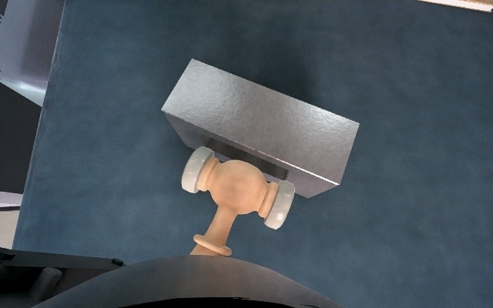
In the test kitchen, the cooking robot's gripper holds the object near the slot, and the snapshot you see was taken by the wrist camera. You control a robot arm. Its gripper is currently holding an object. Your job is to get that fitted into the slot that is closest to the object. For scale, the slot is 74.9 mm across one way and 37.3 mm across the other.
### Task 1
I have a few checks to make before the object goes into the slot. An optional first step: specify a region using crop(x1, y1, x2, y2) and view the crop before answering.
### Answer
crop(170, 98, 380, 308)
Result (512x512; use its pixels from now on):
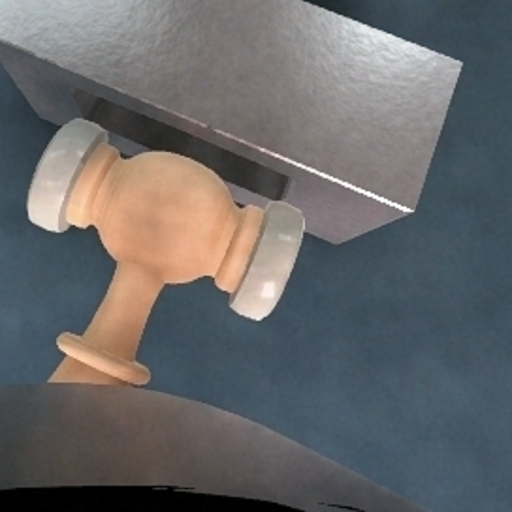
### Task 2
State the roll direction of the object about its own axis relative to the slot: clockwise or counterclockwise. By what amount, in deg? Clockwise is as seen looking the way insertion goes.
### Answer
1 degree clockwise
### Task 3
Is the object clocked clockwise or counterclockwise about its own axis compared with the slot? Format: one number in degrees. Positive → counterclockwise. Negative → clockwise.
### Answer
-1
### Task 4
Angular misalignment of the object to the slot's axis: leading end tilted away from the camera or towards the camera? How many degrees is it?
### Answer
3 degrees away
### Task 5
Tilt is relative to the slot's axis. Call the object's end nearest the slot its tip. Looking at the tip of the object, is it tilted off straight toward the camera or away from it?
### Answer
Away
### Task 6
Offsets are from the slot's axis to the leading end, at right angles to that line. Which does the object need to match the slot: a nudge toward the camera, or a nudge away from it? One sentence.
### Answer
It needs a nudge away from the camera.
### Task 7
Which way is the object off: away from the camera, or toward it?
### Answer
toward
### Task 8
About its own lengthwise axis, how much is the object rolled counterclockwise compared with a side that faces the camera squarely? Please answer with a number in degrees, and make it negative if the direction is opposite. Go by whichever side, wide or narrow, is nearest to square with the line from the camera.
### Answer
4
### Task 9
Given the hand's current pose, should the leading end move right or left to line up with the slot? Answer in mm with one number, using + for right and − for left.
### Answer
-4.2
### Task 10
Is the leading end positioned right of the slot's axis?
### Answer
yes
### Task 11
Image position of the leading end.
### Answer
(189, 161)
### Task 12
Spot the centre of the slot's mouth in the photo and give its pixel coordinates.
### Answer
(180, 147)
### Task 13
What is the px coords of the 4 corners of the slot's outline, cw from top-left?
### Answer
(66, 81), (301, 181), (279, 204), (85, 121)
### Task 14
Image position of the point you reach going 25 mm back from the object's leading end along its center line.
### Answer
(155, 238)
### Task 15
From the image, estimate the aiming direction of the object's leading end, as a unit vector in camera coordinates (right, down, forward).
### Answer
[0.39, -0.87, 0.32]
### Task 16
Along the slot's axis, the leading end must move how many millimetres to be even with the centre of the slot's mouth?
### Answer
6.0 mm
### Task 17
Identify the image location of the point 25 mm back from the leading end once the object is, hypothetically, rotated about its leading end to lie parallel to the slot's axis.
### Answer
(154, 238)
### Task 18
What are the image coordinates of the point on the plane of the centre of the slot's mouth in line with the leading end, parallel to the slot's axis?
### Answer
(197, 143)
